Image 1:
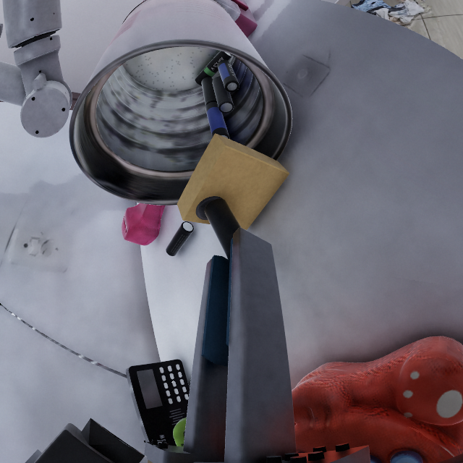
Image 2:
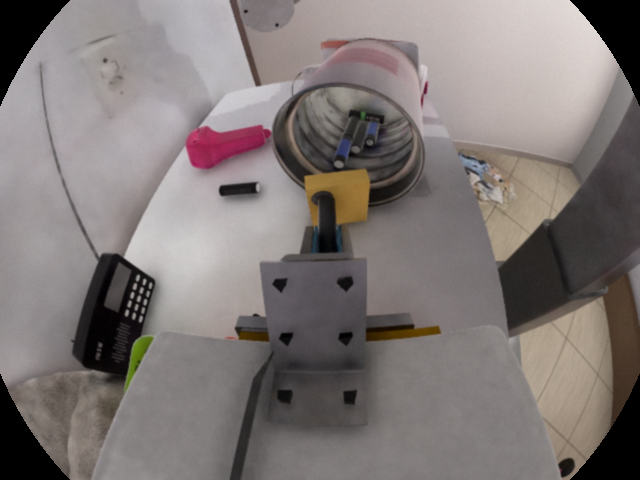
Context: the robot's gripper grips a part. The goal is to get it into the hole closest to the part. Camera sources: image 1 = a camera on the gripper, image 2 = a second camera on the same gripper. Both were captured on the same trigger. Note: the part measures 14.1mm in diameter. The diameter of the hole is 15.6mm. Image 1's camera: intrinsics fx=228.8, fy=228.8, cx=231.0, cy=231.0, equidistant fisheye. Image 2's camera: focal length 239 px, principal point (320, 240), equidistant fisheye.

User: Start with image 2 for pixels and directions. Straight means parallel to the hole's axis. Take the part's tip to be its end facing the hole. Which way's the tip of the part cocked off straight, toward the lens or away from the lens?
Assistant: Toward
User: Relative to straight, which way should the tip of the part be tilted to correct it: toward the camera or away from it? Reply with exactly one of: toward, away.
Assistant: away
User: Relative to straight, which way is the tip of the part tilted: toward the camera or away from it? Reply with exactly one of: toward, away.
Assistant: toward
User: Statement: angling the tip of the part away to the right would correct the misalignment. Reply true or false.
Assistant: false
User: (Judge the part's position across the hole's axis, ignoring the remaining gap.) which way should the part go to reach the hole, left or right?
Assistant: left
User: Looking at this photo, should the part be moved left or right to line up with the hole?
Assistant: It should be moved left.
